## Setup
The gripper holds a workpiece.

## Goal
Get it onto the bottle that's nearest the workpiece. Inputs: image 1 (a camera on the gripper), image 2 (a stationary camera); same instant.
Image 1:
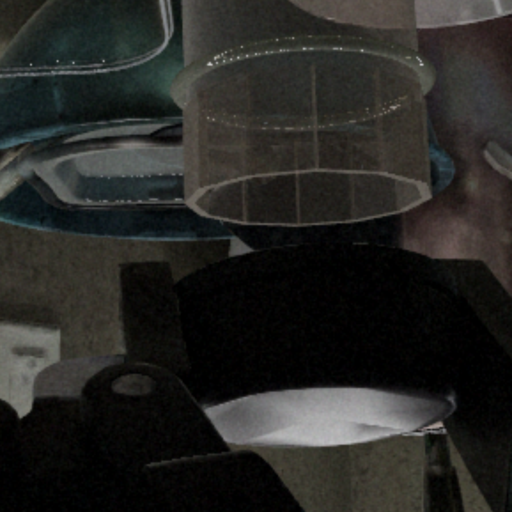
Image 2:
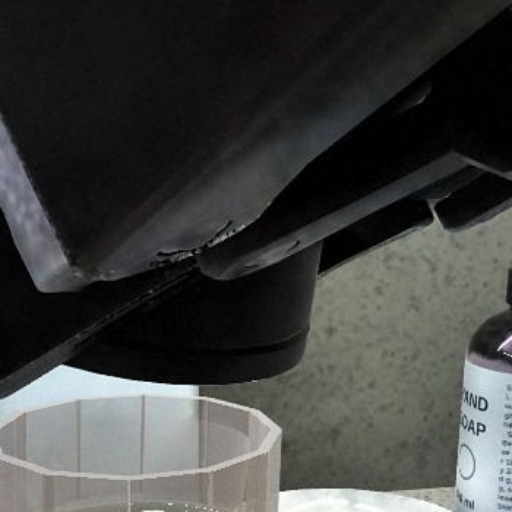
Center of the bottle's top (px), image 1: (307, 200)
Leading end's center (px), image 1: (306, 296)
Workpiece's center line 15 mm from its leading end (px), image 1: (316, 399)
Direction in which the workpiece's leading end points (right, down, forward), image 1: [-0.02, -0.91, 0.41]
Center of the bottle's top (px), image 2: (137, 430)
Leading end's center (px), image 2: (141, 319)
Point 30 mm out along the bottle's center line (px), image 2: (142, 191)
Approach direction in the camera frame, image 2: [-0.07, 0.98, 0.16]
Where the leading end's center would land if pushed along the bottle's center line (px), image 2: (139, 429)
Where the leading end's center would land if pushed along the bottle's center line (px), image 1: (302, 200)
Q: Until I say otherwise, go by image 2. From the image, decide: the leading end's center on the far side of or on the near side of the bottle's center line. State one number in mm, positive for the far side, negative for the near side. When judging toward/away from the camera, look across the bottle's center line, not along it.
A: +1
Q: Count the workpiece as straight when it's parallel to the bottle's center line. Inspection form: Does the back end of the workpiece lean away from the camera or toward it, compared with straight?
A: The back end leans 8° toward the camera.
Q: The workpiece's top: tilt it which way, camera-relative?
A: Away from the camera.
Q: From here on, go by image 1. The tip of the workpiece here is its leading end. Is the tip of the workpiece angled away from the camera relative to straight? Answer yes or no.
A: yes
